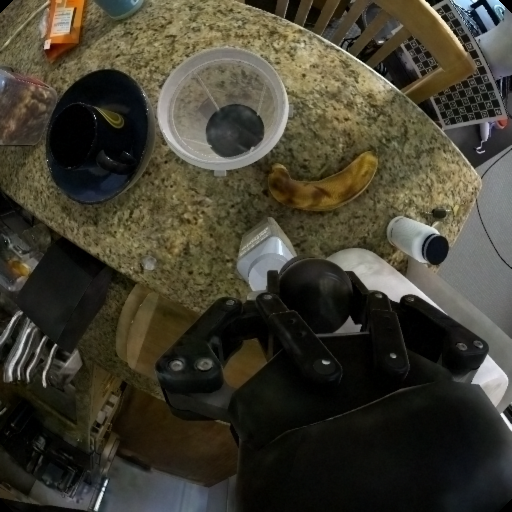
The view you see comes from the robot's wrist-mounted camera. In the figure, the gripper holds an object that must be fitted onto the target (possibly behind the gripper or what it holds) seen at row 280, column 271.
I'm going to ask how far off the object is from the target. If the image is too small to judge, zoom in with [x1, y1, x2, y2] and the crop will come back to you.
[210, 180, 400, 370]
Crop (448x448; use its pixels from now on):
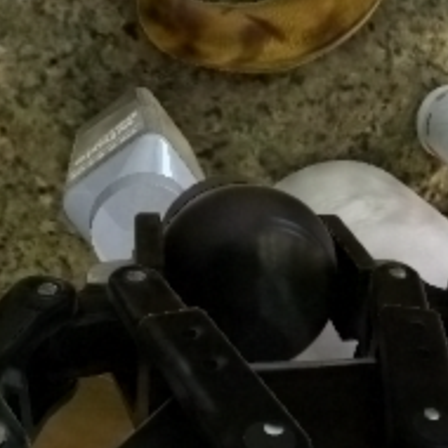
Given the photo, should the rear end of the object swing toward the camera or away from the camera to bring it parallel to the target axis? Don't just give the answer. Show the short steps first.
If it were straight, the object would be seen about 28° from end-on
It's seen about 22° from end-on
Its rear end leans 28 - 22 = 6° toward the camera, so its leading end points away from the camera
Answer: away
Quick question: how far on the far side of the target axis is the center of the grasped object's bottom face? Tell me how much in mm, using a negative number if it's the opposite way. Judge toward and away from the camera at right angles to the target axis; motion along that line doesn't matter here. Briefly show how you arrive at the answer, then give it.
Leading end at (229, 246), target at (144, 235)
Gap along the axis ≈ 36.9 mm
Pushed straight on, it lands at (210, 204)
Its miss has a component of 12.7 px toward the camera
Scale that way ≈ 2.41 px/mm
Offset = 12.7 / 2.41 = 5.3 mm
Answer: -5.3
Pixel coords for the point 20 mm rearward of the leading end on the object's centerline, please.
(240, 269)
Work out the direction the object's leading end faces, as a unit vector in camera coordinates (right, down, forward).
[0.03, -0.22, 0.97]
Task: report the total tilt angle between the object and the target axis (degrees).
6°
